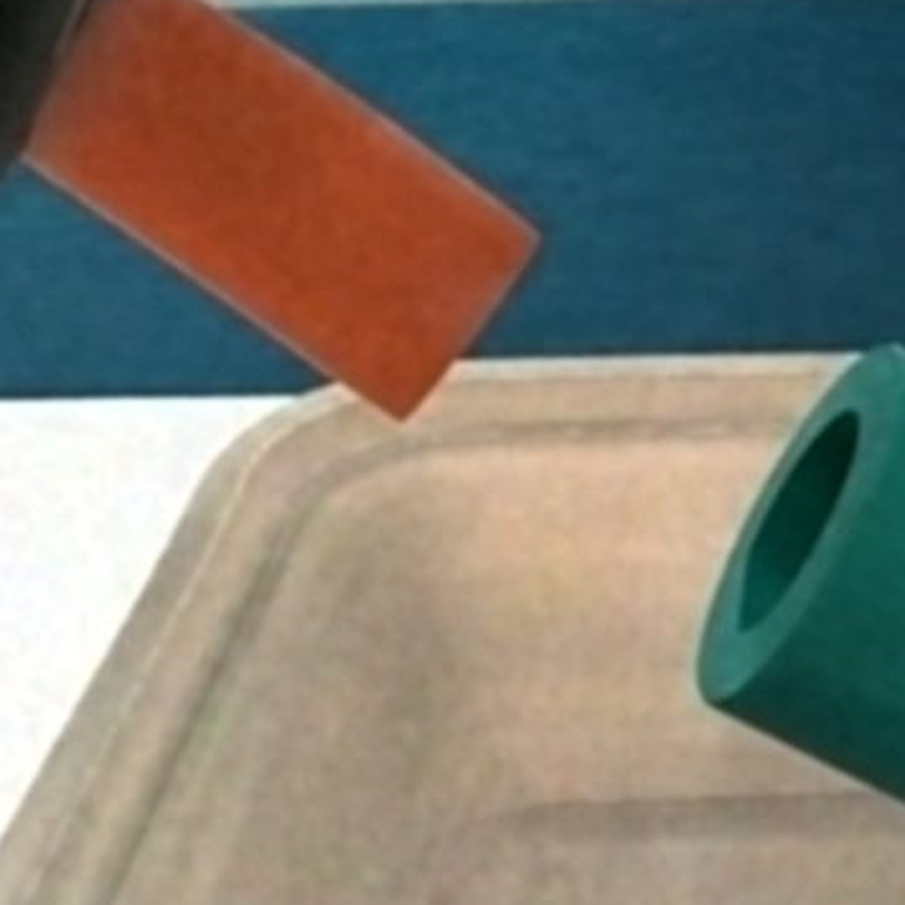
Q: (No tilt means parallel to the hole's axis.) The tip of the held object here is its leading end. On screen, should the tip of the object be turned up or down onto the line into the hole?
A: up
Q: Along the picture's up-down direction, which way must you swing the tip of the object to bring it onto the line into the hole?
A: Upward
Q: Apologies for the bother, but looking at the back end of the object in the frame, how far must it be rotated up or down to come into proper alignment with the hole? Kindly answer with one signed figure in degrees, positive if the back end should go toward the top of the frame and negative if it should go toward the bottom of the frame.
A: -7°
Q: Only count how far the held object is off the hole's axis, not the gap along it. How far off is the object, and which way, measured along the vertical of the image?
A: 1.4 mm toward the top
